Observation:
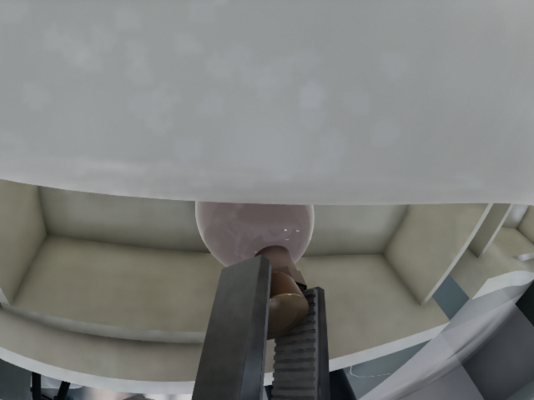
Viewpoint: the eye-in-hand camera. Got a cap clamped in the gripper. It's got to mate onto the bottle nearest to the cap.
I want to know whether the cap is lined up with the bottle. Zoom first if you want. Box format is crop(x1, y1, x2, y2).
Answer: crop(190, 190, 360, 360)
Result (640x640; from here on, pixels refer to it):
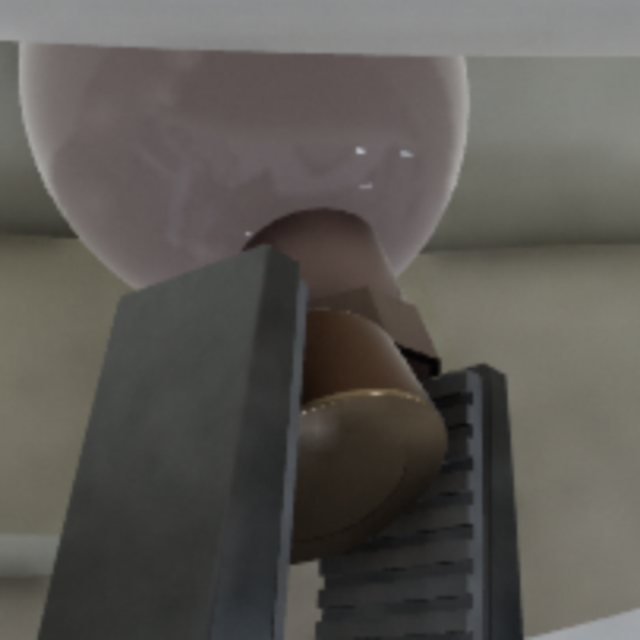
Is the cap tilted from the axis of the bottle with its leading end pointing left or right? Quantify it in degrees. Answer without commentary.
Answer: Left, 7.6°
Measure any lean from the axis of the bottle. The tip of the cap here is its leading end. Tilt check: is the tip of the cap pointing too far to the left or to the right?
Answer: left
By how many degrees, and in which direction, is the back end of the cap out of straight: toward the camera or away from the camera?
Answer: 3.1°, toward the camera
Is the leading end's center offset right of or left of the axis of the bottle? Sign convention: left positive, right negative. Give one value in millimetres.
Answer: +9
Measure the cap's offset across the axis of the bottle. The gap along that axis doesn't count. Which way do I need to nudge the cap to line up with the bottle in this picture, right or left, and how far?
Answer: Right, 9 mm
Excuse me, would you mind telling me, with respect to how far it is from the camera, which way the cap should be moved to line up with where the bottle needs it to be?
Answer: Farther from the camera
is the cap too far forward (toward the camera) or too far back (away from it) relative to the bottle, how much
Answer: too far forward, 11 mm
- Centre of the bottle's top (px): [357, 403]
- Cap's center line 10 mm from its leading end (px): [313, 460]
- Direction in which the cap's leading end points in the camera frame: [-0.34, -0.43, 0.84]
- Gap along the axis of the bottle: 4 mm
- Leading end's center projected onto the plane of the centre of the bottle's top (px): [275, 373]
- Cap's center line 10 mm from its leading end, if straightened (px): [303, 466]
